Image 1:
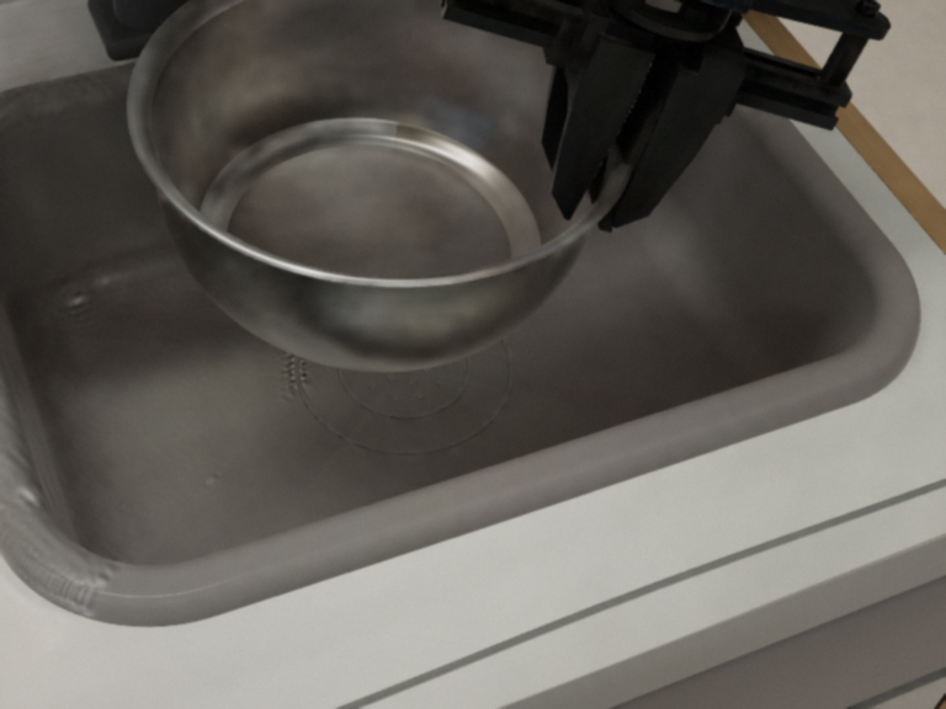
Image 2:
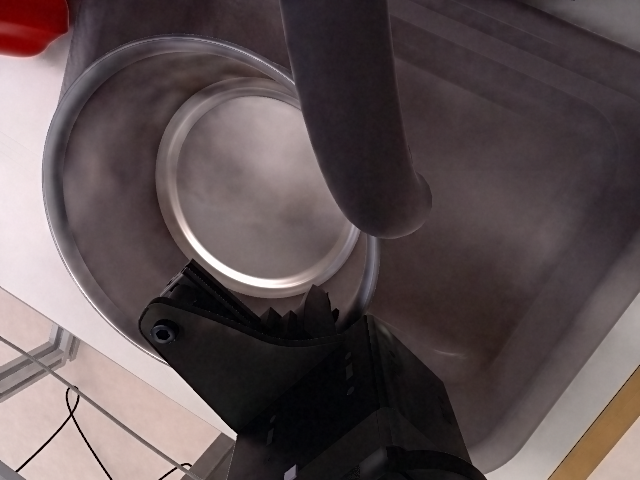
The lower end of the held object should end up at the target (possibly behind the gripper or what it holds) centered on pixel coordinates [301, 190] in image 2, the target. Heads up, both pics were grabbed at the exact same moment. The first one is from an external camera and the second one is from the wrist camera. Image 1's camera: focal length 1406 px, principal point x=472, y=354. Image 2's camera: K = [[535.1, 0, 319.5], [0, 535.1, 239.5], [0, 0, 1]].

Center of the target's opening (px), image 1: x=412, y=222
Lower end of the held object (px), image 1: x=371, y=246
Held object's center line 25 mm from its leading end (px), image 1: x=379, y=178
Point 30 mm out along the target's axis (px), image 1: x=417, y=138
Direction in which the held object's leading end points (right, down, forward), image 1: [-0.14, 0.62, 0.77]
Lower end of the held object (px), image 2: x=259, y=191
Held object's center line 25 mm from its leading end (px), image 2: x=231, y=207
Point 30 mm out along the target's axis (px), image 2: x=270, y=204
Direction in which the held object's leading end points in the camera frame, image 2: [0.30, -0.30, 0.90]
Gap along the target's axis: 0.0035 m
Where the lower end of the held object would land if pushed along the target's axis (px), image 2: x=263, y=190
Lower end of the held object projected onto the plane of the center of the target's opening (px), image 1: x=371, y=256
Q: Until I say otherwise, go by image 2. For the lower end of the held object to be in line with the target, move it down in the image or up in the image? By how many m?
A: 0.0058 m down
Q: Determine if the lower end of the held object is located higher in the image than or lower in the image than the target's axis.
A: Higher
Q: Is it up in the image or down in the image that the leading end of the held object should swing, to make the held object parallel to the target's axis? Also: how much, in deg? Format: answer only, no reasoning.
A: 4° down
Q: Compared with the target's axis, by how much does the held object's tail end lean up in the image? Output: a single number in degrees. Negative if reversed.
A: -4
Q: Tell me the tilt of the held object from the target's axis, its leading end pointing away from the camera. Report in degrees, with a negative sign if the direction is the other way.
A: 1
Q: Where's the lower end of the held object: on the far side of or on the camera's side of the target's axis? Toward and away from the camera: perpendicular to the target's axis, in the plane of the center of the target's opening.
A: Far side
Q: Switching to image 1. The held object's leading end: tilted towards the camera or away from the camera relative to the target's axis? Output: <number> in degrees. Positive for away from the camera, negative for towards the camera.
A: 1
